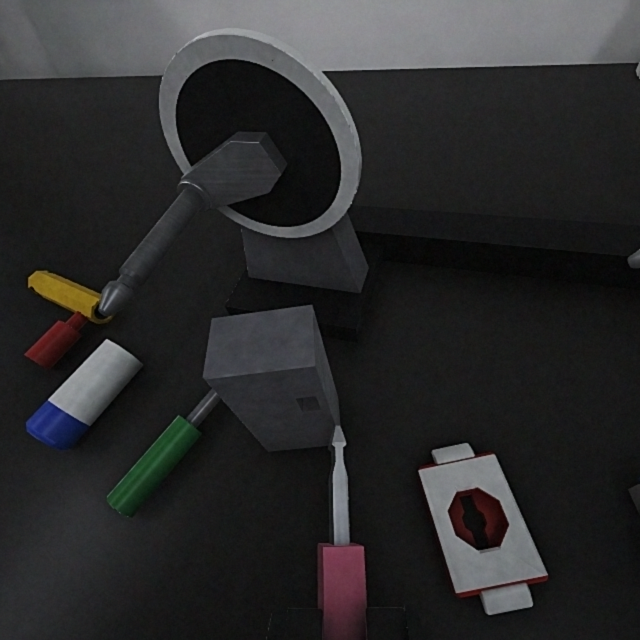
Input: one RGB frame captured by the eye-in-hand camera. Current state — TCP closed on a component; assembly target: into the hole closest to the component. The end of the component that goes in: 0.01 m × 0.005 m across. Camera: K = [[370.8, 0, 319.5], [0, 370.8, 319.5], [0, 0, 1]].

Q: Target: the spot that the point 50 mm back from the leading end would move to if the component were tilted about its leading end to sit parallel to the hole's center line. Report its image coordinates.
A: (350, 606)
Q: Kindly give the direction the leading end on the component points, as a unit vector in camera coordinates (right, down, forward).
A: [0.00, -0.88, 0.47]
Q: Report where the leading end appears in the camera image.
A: (336, 427)
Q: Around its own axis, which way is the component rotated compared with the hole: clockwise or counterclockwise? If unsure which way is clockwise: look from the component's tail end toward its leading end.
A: Clockwise
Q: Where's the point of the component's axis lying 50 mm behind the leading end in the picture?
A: (340, 603)
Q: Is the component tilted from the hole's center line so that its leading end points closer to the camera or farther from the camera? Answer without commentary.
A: Closer
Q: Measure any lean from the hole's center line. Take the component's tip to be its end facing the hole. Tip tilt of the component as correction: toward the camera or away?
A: As correction, the tip should be tilted 8° away from the camera.
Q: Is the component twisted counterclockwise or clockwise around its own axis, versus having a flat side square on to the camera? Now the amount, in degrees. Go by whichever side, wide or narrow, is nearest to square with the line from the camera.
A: Clockwise, 8 degrees
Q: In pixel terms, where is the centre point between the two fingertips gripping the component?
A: (344, 627)
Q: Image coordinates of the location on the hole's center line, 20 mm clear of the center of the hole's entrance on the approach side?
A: (310, 460)
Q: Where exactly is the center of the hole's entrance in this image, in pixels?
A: (308, 404)
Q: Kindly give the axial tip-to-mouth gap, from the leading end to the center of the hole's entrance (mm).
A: 9 mm
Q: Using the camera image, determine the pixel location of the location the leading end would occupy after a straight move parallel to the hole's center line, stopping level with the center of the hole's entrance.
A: (334, 402)
